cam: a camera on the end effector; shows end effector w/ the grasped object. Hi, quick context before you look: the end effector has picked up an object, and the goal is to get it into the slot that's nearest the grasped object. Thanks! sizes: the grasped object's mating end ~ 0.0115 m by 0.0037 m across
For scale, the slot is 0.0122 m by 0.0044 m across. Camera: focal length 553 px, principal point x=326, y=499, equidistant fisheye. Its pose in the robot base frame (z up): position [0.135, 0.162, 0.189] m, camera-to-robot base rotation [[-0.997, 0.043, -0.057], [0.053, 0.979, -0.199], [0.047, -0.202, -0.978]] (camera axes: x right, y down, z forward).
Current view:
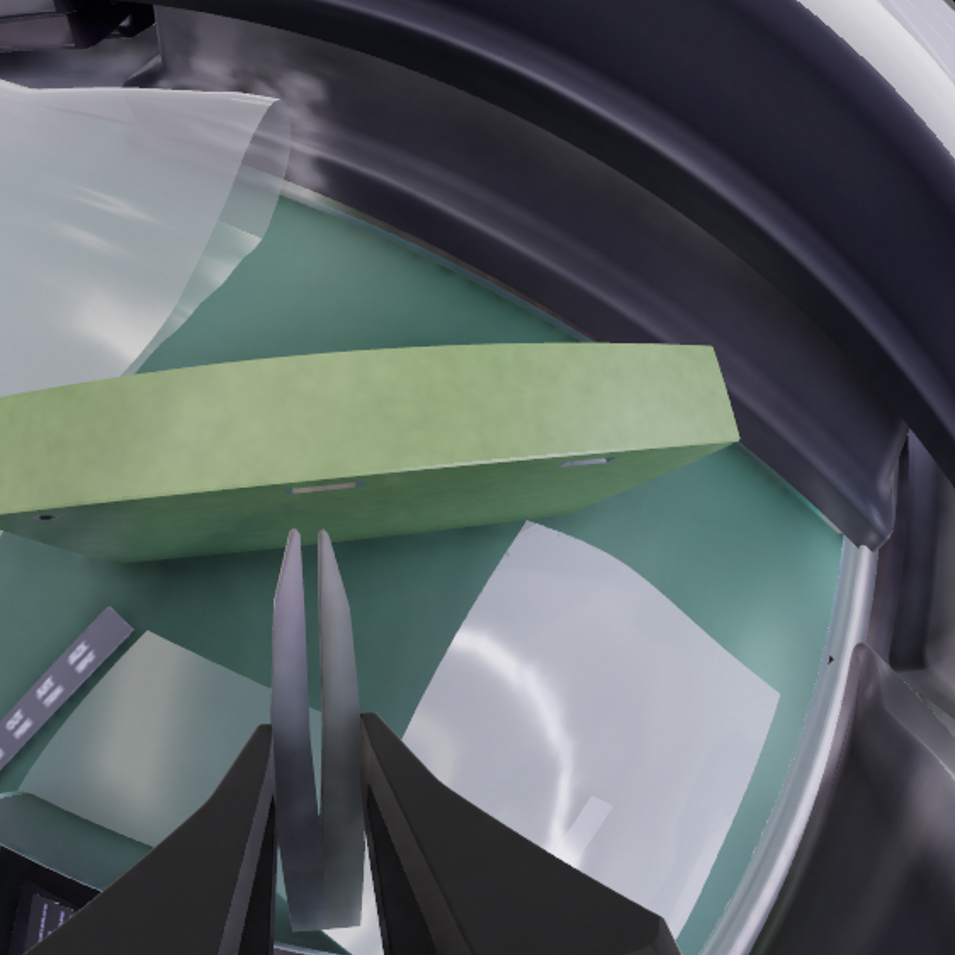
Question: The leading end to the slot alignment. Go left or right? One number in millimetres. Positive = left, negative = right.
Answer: -3.9

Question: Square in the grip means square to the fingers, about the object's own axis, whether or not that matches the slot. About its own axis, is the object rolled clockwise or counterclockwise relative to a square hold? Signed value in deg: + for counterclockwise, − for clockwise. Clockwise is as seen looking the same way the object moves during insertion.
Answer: -7

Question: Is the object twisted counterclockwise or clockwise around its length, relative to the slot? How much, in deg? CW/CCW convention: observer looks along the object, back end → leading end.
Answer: clockwise, 6°

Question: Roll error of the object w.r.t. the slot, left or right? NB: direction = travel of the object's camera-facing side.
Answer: right

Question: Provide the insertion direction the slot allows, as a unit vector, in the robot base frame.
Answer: [0.06, -1.00, 0.00]

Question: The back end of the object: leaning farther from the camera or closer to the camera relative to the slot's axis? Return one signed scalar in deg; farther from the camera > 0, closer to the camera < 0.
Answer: 16

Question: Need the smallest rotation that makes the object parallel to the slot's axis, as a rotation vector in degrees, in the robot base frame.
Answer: [16, 1, 4]

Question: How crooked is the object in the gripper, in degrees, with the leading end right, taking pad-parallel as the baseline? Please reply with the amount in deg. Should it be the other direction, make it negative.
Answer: -1

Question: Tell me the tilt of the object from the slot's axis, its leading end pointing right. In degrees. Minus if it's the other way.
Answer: 5

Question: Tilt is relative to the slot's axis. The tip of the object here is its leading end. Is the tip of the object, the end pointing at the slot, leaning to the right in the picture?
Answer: Yes

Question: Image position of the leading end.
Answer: x=308, y=527

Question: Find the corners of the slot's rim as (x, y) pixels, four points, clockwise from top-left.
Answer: x=292, y=488, x=358, y=482, x=355, y=487, x=292, y=493

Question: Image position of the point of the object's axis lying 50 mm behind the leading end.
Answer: x=316, y=763

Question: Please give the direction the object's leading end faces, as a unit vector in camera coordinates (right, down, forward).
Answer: [-0.03, -1.00, -0.08]

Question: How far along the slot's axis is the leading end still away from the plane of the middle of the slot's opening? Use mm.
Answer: 7.1 mm

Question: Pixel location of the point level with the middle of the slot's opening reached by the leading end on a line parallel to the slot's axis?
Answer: x=304, y=490

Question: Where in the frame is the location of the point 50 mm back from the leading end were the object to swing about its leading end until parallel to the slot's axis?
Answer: x=339, y=791
